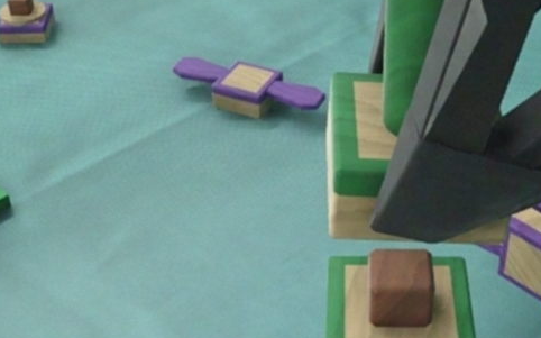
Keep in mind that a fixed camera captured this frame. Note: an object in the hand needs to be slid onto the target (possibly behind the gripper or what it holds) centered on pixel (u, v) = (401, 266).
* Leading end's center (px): (410, 189)
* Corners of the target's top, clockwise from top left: (370, 245), (430, 245), (434, 288), (372, 287)
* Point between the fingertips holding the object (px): (406, 176)
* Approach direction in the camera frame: [-0.03, 0.79, 0.62]
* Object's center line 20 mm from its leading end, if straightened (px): (416, 101)
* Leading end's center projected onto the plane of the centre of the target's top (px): (404, 280)
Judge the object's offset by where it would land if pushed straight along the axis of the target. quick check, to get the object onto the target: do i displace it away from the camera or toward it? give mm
away from the camera, 4 mm
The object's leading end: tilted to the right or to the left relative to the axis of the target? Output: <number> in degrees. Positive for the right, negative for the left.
-4
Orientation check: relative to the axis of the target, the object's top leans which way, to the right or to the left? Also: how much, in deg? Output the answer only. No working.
4° right
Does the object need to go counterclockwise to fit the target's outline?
No
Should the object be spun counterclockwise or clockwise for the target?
Clockwise
